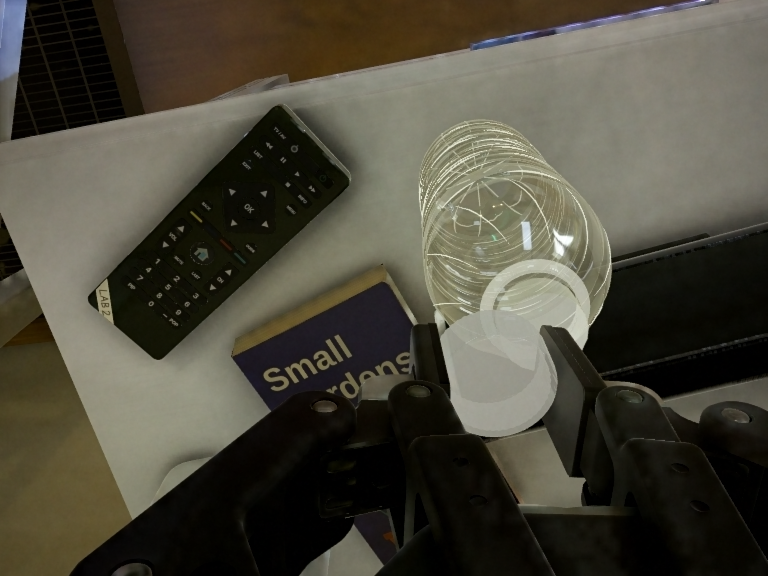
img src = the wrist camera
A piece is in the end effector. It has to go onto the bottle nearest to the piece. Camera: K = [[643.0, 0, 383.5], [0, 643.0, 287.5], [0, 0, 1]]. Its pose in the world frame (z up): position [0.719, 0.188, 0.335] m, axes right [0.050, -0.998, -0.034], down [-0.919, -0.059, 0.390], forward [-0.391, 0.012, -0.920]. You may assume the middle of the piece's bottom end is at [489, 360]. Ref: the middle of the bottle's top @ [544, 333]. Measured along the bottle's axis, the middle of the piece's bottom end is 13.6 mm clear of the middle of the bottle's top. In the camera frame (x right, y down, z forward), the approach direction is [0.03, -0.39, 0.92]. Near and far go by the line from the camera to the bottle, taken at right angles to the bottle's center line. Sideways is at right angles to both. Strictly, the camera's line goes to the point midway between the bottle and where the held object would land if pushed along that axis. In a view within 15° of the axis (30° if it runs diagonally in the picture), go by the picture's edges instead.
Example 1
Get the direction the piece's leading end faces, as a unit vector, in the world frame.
[0.01, 0.03, -1.00]

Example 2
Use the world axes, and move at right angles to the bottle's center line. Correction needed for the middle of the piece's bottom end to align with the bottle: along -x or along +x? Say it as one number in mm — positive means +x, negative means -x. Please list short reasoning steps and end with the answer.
Move right ≈ 15.8 mm, along [0.40, -0.92, 0.00]
Move to the far side ≈ 4.6 mm, along [-0.92, -0.40, 0.00]
x: 15.8 × 0.4 + 4.6 × -0.92 = 2.1 mm
=> +2.1

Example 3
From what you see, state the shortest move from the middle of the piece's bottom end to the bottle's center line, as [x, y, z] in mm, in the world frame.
[2.0, -16.4, 0.0]

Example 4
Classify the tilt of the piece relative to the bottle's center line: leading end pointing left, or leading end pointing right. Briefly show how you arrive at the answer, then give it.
Leading end at [489, 360]
10 mm back along its center line: [495, 381]
If it were straight, that would be at [494, 381]
The difference has a component of 1.2 px right
At about 4.17 px/mm, that's 1.2 / 4.17 = 0.3 mm
Its back end leans asin(0.3 / 10) = 2° that way, so its leading end points left
=> Left

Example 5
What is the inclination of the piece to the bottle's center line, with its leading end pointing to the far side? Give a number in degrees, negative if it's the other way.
-1

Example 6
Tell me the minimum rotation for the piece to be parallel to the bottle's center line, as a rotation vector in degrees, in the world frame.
[-2, 0, 0]

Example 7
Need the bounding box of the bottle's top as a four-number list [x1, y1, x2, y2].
[500, 293, 588, 371]

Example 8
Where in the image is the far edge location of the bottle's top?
[555, 369]

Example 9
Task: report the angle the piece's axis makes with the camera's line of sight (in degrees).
31 deg

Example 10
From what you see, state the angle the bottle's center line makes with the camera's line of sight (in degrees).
29 deg

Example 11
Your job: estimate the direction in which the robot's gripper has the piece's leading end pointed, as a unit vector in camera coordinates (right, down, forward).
[0.00, -0.40, 0.92]
